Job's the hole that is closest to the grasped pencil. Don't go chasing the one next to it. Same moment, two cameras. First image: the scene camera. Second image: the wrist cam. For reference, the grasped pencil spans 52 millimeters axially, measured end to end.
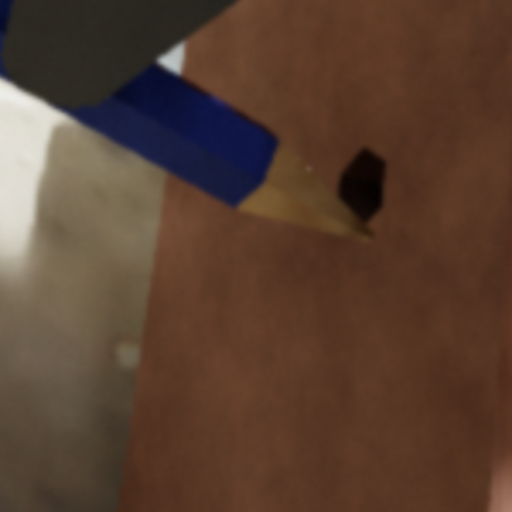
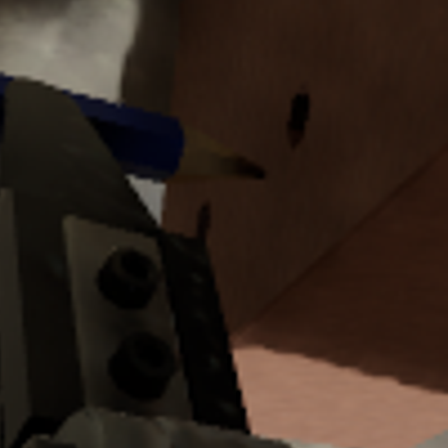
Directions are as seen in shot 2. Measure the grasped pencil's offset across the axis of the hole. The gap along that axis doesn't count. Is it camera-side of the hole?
No.

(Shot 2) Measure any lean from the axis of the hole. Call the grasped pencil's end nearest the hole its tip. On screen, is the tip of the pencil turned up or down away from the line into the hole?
down

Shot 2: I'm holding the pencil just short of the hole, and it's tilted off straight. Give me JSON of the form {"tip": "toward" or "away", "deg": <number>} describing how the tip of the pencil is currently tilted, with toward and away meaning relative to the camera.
{"tip": "away", "deg": 15}

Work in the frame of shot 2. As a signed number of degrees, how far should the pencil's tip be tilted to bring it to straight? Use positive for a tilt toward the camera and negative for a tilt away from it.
+15°

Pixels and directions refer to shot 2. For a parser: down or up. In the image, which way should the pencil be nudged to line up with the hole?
up

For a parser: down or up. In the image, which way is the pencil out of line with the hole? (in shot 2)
down

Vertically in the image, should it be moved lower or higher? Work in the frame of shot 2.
Higher
